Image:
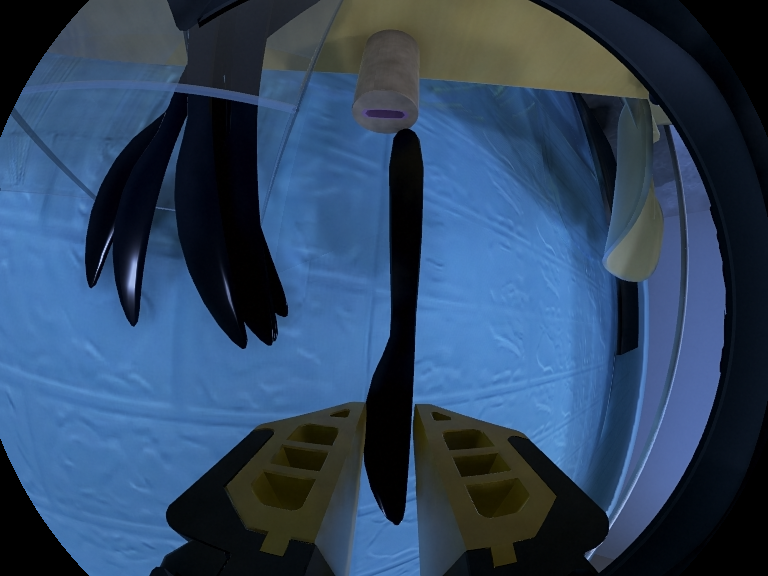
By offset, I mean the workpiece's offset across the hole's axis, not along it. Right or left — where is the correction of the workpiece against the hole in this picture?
Left
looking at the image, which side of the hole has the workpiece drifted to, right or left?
right
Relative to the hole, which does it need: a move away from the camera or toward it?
toward
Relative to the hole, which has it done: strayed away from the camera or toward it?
away
